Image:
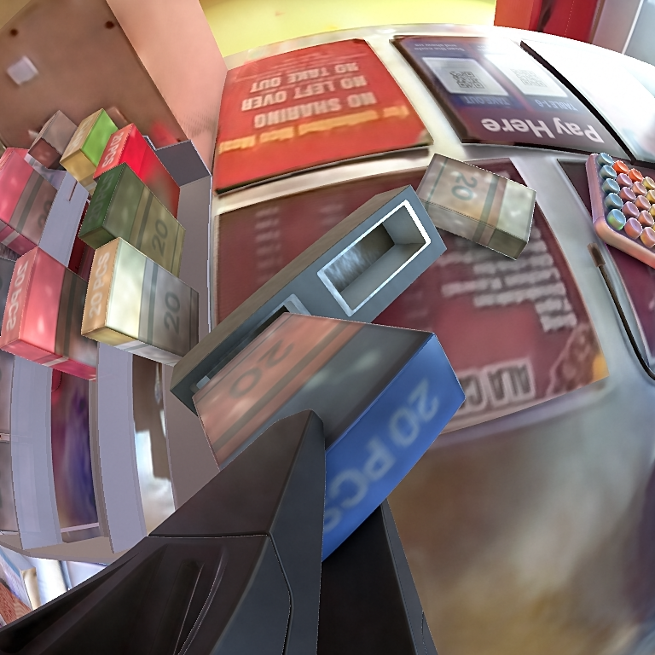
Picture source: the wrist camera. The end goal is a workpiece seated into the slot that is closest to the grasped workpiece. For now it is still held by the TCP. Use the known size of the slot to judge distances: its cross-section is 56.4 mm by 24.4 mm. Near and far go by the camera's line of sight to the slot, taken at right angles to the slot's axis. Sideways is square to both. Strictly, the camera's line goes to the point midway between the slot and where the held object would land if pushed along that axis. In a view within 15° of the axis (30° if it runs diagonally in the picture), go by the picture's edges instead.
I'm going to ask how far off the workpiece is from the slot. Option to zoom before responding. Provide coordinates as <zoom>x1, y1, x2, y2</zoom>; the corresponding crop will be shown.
<zoom>140, 200, 500, 560</zoom>
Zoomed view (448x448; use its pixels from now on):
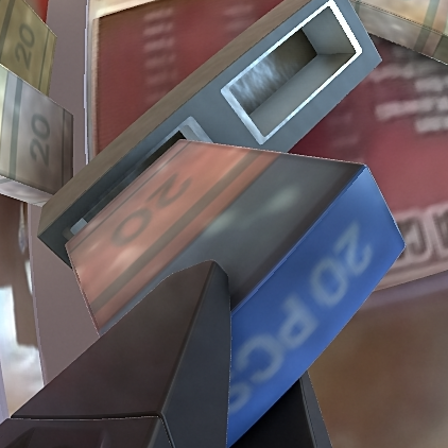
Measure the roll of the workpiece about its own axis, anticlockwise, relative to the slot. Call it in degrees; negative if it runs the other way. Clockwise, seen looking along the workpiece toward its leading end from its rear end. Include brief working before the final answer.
Across its leading end, its midline runs from [86, 267] to [199, 161]
Matched to the slot, that would run from [88, 269] to [197, 159]
So it's rolled about 2° clockwise
Answer: -2
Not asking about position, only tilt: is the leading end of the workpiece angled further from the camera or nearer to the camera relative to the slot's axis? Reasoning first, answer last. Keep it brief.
Leading end at [143, 214]
50 mm back along its center line: [204, 259]
If it were straight, that would be at [182, 281]
The difference has a component of 5.3 px nearer to the camera
At about 3.66 px/mm, that's 5.3 / 3.66 = 1.4 mm
Its rear end leans asin(1.4 / 50) = 2° that way, so its leading end points further from the camera
Answer: further
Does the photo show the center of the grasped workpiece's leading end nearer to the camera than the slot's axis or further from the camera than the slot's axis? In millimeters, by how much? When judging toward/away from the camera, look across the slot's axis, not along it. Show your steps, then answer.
Leading end at [143, 214], slot at [149, 200]
Gap along the axis ≈ 6.3 mm
Pushed straight in, it lands at [140, 208]
Its miss has a component of 1.8 px further from the camera
Scale that way ≈ 2.63 px/mm
Offset = 1.8 / 2.63 = 0.7 mm
Answer: 0.7 mm further
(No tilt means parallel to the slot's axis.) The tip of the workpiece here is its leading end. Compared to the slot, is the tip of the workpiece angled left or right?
Left.
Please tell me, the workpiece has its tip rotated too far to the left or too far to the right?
Too far to the left.
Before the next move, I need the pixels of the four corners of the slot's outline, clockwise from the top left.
[69, 229], [186, 123], [226, 172], [115, 273]
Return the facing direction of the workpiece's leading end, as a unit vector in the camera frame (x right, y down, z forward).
[-0.48, -0.09, 0.87]
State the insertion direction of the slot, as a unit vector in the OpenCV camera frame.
[-0.38, -0.19, 0.91]
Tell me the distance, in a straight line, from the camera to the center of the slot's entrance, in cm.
14.7 cm
